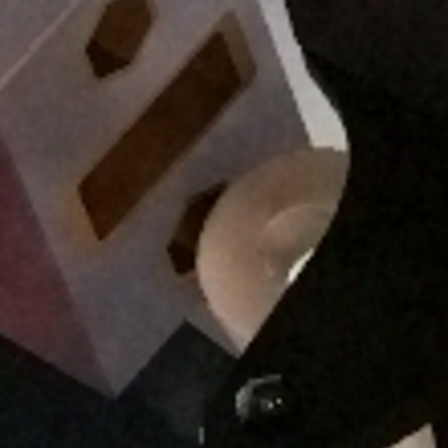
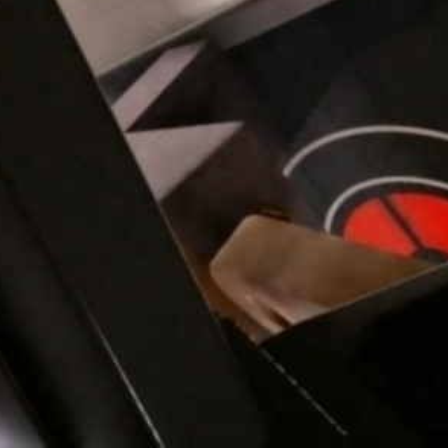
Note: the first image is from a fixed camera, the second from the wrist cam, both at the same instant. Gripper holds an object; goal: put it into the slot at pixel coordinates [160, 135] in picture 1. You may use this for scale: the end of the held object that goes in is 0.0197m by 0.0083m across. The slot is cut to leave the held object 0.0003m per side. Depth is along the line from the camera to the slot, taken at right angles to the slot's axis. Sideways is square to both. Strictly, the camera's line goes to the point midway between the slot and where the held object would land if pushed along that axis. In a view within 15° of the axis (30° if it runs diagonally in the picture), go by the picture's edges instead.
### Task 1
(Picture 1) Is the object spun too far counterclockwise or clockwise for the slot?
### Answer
Counterclockwise

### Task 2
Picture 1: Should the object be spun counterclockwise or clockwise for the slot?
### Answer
Clockwise

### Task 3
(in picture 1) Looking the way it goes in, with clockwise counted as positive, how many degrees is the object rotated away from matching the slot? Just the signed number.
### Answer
-8.3

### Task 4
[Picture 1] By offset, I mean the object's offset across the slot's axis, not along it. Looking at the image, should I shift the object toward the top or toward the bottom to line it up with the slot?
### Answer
Shift it toward the top of the image.

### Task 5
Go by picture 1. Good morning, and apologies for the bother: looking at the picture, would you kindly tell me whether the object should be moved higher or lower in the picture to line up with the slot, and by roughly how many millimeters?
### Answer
Higher, by 2 mm

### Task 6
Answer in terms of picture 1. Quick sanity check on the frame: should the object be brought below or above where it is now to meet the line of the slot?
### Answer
Above

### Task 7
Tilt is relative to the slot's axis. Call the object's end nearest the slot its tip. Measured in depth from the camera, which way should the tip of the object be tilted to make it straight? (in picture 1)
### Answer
Toward the camera

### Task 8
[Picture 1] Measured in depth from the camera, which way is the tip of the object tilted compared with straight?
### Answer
Away from the camera

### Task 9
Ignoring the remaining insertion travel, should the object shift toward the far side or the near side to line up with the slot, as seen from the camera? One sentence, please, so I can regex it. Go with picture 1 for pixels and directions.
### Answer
It should shift toward the near side.

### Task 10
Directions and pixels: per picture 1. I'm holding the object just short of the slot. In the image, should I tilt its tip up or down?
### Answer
Down

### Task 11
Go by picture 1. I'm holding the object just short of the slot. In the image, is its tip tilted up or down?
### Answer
Up
